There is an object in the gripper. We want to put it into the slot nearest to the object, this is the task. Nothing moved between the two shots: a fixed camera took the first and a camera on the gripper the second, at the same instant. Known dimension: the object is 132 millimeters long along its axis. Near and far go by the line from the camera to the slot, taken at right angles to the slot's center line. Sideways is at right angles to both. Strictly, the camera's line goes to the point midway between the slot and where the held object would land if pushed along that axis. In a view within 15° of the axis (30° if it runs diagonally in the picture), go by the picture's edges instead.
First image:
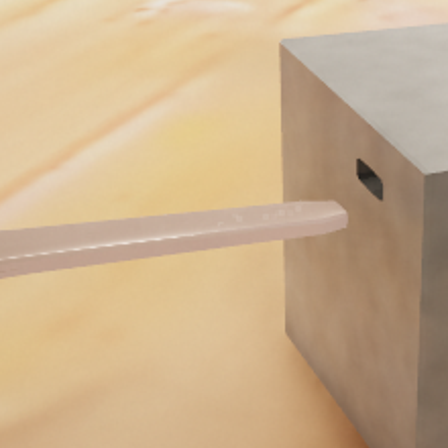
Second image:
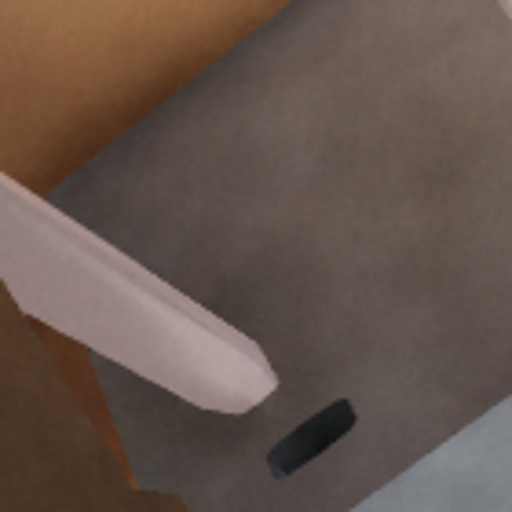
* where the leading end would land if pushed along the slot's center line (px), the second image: [283, 414]
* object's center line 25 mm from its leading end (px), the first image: [80, 244]
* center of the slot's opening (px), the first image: [369, 179]
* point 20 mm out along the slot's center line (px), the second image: [133, 301]
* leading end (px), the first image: [339, 214]
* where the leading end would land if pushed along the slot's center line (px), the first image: [373, 208]
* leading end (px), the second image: [253, 390]
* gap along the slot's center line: 3.7 mm
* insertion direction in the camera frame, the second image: [0.61, 0.54, 0.58]
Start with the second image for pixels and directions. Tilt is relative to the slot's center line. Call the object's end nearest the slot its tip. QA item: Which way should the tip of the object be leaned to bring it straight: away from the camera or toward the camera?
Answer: The tip should be leaned 4° toward the camera.
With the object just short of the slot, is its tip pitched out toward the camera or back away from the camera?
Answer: Back away from the camera
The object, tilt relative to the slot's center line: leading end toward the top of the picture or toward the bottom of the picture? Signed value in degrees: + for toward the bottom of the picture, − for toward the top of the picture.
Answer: -4
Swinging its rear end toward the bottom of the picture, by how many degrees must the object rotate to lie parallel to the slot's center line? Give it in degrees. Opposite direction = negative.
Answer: -4
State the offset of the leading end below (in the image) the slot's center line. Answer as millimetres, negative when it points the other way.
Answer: -0.2
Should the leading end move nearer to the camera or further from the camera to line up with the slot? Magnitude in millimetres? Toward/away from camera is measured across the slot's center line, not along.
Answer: nearer, 3.1 mm
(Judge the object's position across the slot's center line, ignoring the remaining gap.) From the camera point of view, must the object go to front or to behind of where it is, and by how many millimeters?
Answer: To front, 3.1 mm
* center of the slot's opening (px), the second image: [311, 438]
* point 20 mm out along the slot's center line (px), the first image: [172, 213]
